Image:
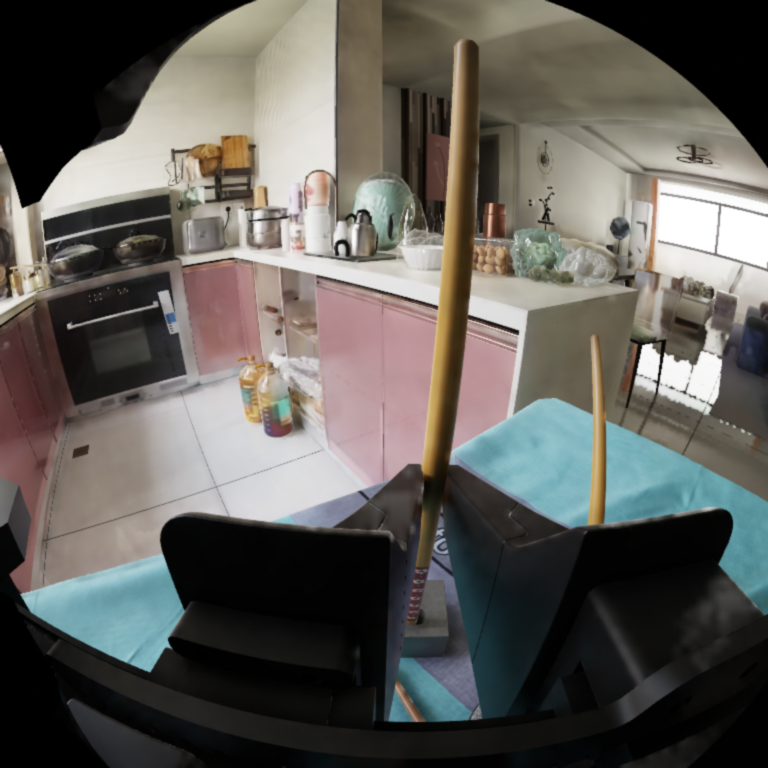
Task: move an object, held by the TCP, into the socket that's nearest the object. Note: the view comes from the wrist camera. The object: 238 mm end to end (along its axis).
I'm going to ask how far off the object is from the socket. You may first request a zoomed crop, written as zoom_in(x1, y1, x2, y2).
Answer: zoom_in(370, 560, 470, 660)
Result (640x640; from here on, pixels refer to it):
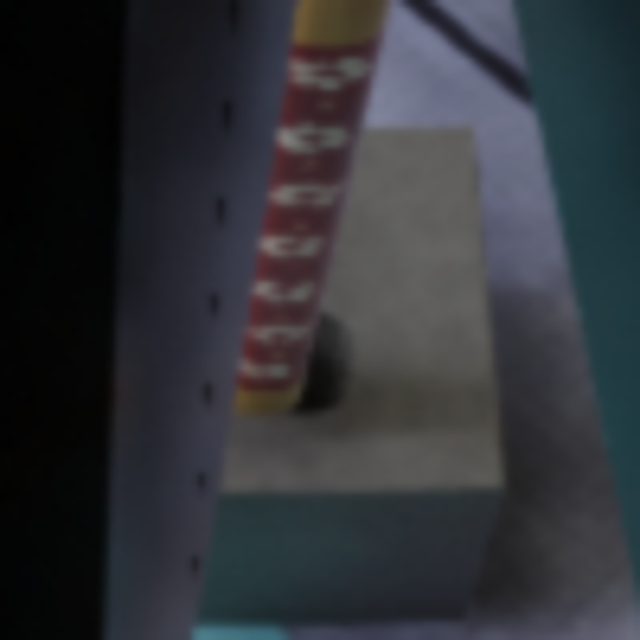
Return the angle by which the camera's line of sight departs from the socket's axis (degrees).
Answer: 29°
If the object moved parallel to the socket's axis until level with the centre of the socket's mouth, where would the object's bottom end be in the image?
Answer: x=258, y=387
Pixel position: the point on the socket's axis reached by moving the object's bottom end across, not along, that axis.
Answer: x=291, y=353
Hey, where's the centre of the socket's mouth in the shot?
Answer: x=290, y=360
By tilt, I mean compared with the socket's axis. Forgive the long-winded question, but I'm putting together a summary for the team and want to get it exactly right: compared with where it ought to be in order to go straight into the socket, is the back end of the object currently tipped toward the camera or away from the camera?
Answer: Toward
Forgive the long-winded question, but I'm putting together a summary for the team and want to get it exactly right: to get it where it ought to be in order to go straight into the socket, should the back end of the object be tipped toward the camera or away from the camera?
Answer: Away
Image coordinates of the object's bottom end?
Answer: x=259, y=380
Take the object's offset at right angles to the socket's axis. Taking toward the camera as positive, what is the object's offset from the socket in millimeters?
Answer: 3.3 mm
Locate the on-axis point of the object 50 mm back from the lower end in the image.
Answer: x=294, y=189
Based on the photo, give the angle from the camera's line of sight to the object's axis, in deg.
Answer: 17°
